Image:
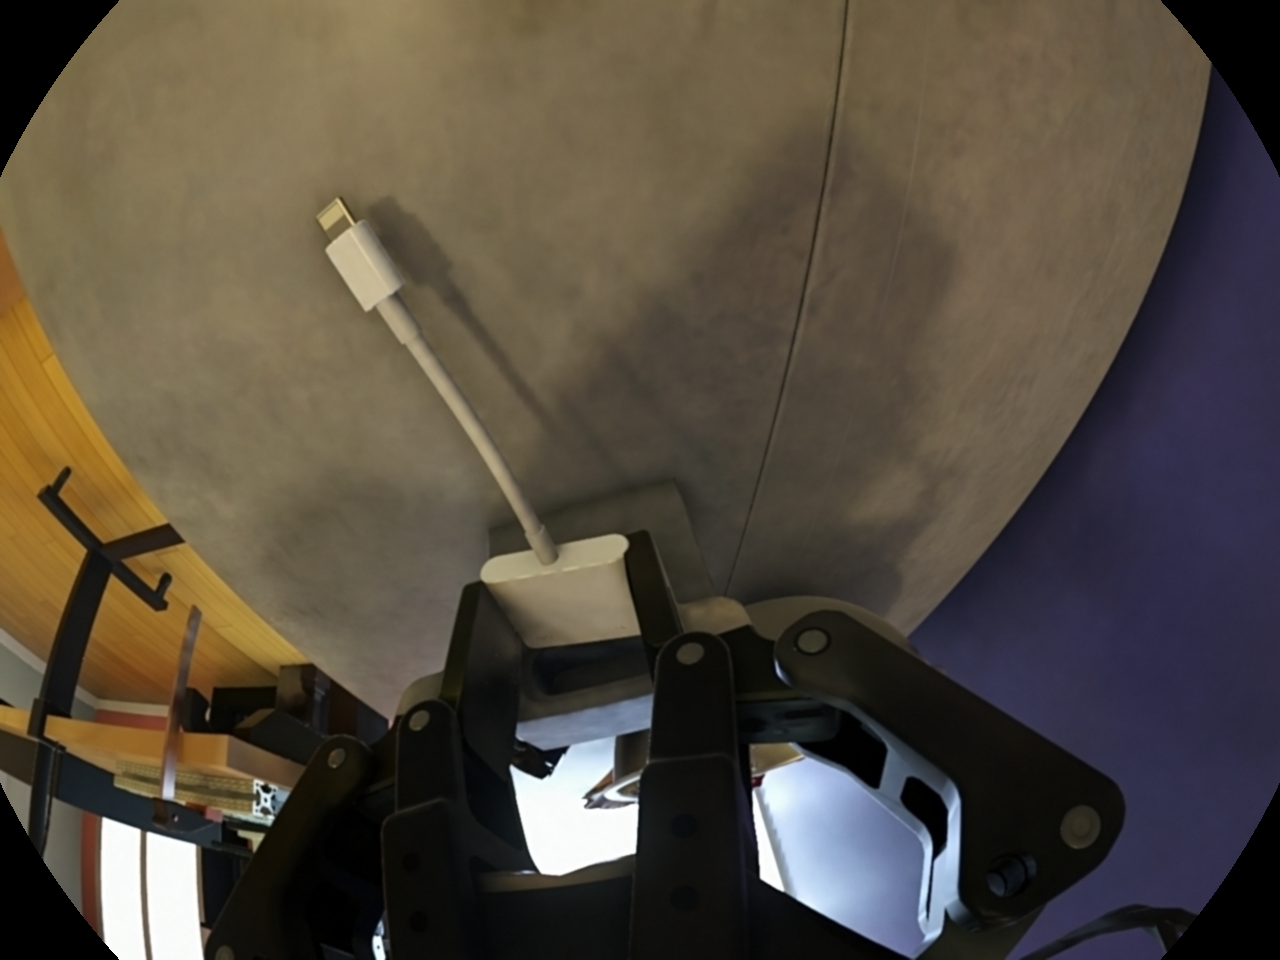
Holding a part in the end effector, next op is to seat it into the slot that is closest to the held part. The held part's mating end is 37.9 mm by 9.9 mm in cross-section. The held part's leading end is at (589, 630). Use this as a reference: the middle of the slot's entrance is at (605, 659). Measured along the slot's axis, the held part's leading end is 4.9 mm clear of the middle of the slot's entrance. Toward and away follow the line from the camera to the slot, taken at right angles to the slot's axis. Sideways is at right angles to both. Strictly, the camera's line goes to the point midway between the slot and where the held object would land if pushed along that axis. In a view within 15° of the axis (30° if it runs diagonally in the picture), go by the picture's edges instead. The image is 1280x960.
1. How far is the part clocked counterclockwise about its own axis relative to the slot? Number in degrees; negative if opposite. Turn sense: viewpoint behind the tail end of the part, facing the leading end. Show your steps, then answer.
Across its leading end, its midline runs from (526, 638) to (659, 619)
Matched to the slot, that would run from (525, 648) to (658, 609)
So it's rolled about 11° clockwise
So: -11

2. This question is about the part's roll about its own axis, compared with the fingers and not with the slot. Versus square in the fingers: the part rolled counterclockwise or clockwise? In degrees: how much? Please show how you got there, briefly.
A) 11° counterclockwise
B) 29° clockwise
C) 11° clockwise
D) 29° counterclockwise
Across its leading end, its midline runs from (526, 638) to (659, 619)
Square in the fingers, that would run from (525, 649) to (658, 608)
So it's rolled about 11° clockwise
So: C

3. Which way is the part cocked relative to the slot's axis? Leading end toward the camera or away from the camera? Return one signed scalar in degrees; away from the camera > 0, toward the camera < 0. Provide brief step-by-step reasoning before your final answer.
Leading end at (589, 630)
50 mm back along its center line: (505, 484)
If it were straight, that would be at (523, 520)
The difference has a component of 45.5 px away from the camera
At about 3.69 px/mm, that's 45.5 / 3.69 = 12.3 mm
Its tail end leans asin(12.3 / 50) = 14° that way, so its leading end points toward the camera
So: -14

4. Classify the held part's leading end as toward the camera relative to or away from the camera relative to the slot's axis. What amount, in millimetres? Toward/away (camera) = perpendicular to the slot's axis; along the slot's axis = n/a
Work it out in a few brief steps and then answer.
Leading end at (589, 630), slot at (605, 659)
Gap along the axis ≈ 4.9 mm
Pushed straight in, it lands at (594, 637)
Its miss has a component of 24.6 px away from the camera
Scale that way ≈ 3.34 px/mm
Offset = 24.6 / 3.34 = 7.4 mm
So: Away, 7.4 mm

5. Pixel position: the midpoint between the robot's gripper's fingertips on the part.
(568, 586)

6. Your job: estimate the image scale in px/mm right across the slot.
3.7

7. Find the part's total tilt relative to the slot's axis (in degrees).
14°
